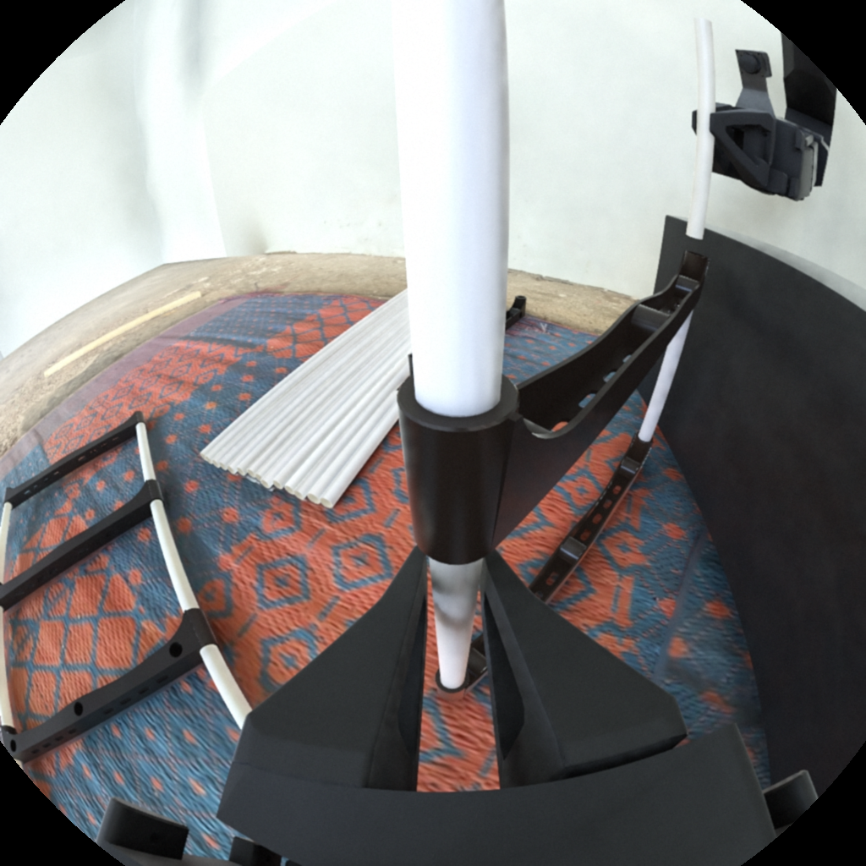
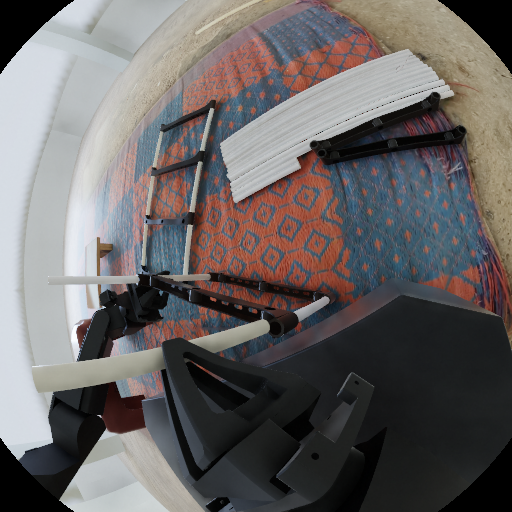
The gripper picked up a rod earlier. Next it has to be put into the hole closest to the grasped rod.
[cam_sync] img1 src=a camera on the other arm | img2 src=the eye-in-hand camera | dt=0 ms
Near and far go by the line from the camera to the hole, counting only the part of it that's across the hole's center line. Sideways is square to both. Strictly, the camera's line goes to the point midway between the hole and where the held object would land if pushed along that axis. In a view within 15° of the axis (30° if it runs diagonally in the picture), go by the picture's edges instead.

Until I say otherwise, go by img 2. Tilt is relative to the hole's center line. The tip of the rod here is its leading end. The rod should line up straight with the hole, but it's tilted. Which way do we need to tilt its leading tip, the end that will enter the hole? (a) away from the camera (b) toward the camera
a

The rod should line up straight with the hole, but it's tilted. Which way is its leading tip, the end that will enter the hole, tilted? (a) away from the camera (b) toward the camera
b

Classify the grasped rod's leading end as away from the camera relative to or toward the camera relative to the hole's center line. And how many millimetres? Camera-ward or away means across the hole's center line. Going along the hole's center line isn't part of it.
away, 1 mm
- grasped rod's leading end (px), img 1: [694, 236]
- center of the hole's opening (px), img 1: [697, 254]
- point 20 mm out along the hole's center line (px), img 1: [701, 230]
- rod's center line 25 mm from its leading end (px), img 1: [698, 205]
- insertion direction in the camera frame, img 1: [0.05, 0.77, 0.64]
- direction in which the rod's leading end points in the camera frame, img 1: [0.09, 0.72, 0.69]
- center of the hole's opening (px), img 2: [275, 328]
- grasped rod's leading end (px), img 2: [263, 326]
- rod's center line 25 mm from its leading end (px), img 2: [245, 333]
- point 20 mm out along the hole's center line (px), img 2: [264, 333]
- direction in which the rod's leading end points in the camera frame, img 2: [0.63, 0.03, 0.78]
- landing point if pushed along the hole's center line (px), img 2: [271, 323]
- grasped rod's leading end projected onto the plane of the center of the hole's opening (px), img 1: [691, 253]

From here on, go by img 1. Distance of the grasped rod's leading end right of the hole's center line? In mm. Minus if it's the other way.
-5

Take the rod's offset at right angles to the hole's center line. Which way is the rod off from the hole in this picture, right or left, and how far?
Left, 5 mm
